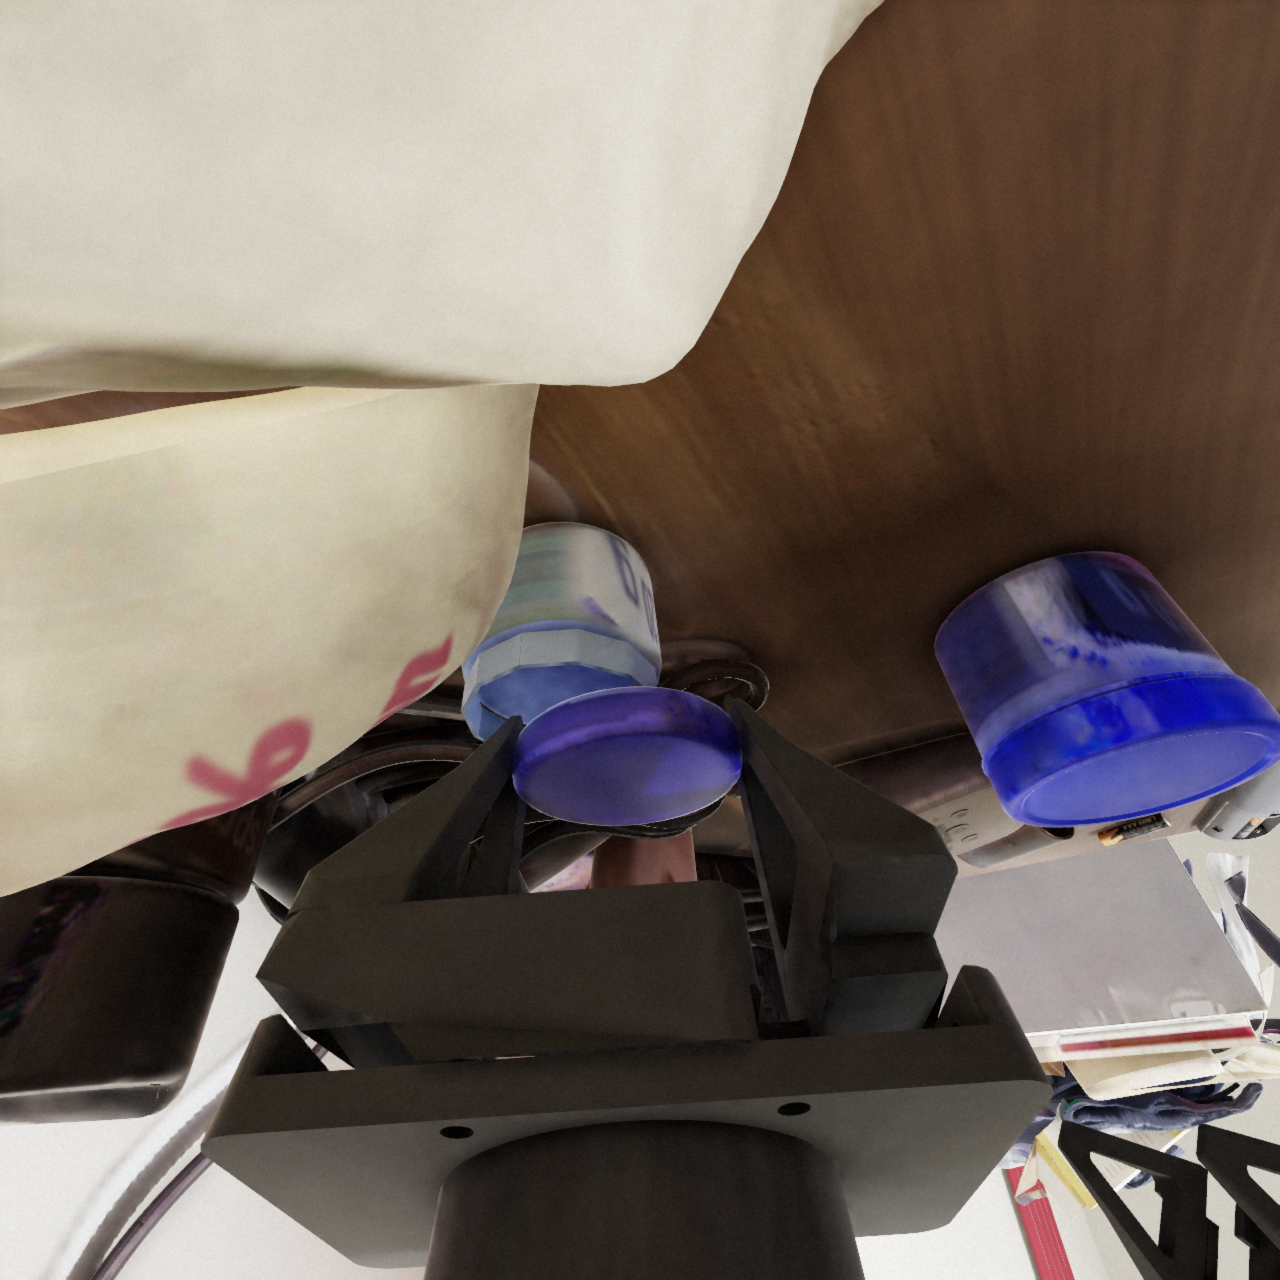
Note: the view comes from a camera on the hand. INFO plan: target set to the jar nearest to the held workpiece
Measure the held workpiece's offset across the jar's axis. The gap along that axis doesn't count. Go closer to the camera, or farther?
Closer.
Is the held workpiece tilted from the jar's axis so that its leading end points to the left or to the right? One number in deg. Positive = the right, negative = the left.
0
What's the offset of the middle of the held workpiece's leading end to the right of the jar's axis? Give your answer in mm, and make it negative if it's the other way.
18
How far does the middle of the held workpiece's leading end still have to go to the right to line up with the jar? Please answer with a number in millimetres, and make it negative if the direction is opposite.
-18
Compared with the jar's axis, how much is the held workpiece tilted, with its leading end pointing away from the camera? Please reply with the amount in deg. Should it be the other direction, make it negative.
0
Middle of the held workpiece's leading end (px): [628, 741]
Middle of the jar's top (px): [562, 718]
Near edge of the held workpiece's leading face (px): [633, 681]
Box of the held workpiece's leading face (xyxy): [520, 682, 734, 786]
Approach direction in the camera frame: [-0.06, -0.79, 0.61]
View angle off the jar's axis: 60°
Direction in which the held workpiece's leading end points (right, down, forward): [-0.06, -0.78, 0.62]
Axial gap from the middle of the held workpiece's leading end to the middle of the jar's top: 6 mm
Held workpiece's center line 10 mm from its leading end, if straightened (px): [630, 775]
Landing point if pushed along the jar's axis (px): [627, 721]
